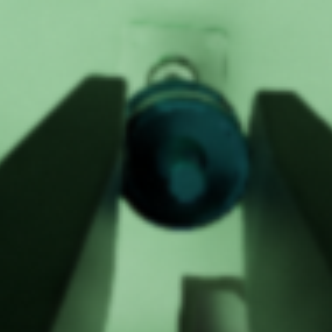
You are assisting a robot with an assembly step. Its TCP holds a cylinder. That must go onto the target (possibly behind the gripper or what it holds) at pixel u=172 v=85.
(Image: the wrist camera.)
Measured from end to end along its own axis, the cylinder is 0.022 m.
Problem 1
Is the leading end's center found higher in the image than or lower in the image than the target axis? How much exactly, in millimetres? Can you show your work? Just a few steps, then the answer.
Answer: Leading end at [177, 139], target at [172, 85]
Gap along the axis ≈ 33.0 mm
Pushed straight on, it lands at [176, 106]
Its miss has a component of 20.4 px down in the image
Scale that way ≈ 6.46 px/mm
Offset = 20.4 / 6.46 = 3.2 mm
So: Lower, 3.2 mm

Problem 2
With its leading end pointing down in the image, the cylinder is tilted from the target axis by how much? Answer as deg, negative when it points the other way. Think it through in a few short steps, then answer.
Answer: Leading end at [177, 139]
20 mm back along its center line: [184, 176]
If it were straight, that would be at [179, 174]
The difference has a component of 2.5 px down in the image
At about 10.7 px/mm, that's 2.5 / 10.7 = 0.2 mm
Its rear end leans asin(0.2 / 20) = 1° that way, so its leading end points up in the image
So: -1

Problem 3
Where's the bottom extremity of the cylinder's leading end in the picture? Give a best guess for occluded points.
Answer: [178, 202]

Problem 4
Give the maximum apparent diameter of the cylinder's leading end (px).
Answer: 128 px

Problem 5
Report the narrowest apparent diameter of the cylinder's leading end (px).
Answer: 123 px

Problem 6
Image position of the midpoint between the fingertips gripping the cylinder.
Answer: [173, 125]

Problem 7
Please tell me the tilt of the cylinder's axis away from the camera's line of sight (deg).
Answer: 10°

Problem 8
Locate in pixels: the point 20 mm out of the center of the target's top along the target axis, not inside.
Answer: [173, 100]

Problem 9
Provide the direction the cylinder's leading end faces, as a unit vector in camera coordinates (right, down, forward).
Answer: [-0.12, 0.01, 0.99]

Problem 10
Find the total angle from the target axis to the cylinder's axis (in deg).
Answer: 2°
